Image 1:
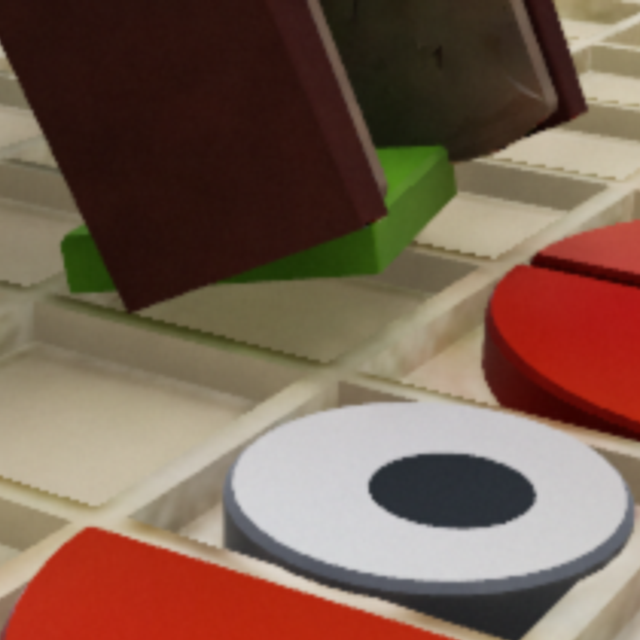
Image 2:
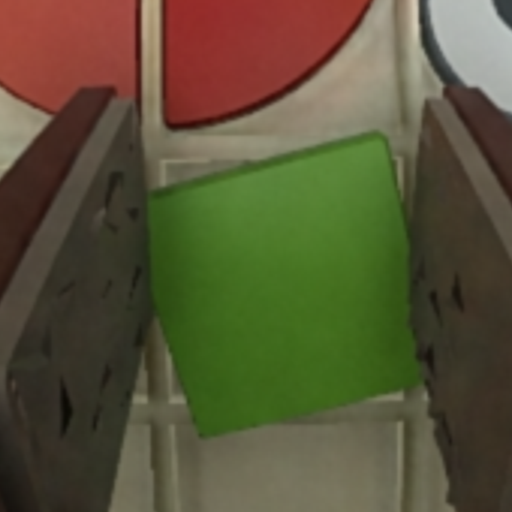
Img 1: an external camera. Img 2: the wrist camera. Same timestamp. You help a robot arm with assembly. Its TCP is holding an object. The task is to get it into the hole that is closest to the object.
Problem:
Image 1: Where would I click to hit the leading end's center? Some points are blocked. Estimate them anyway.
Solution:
x=271, y=241

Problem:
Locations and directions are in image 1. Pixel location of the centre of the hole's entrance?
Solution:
x=271, y=279

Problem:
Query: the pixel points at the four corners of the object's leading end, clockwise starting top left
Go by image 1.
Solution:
x=66, y=294, x=184, y=214, x=458, y=192, x=380, y=274

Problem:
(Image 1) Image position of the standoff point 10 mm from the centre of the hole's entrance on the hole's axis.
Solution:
x=272, y=163

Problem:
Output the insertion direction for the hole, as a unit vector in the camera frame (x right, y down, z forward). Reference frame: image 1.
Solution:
[-0.01, 0.87, 0.49]

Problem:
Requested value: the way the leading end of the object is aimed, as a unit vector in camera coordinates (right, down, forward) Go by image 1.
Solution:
[0.15, 0.91, 0.38]

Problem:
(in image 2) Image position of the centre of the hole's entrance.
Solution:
x=283, y=282

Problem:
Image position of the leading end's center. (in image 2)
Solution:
x=287, y=283

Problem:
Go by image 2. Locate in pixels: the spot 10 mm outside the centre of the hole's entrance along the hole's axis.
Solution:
x=284, y=292

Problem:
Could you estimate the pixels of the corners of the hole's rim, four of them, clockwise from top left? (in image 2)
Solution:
x=159, y=159, x=403, y=155, x=404, y=401, x=166, y=405

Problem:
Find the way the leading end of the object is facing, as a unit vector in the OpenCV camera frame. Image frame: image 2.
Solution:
[-0.02, -0.25, 0.97]

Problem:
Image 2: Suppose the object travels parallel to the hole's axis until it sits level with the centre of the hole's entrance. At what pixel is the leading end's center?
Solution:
x=286, y=280

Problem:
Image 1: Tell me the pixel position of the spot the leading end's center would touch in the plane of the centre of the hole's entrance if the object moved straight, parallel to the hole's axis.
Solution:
x=270, y=280

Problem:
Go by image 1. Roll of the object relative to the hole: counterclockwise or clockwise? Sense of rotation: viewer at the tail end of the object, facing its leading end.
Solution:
Counterclockwise

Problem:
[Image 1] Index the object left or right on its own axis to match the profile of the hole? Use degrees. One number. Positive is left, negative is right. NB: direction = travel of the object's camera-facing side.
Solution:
14.3

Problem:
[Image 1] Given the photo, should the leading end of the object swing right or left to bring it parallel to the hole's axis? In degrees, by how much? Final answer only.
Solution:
Left, 9.3°

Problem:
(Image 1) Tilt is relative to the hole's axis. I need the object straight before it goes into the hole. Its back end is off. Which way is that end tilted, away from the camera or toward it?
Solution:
Away from the camera.

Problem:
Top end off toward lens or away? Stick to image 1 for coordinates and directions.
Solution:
away

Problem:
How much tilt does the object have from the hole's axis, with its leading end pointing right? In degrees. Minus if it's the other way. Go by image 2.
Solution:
0.0

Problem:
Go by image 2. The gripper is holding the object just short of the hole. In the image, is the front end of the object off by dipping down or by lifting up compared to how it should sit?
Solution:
up

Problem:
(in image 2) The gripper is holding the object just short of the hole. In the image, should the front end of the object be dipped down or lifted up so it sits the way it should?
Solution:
down
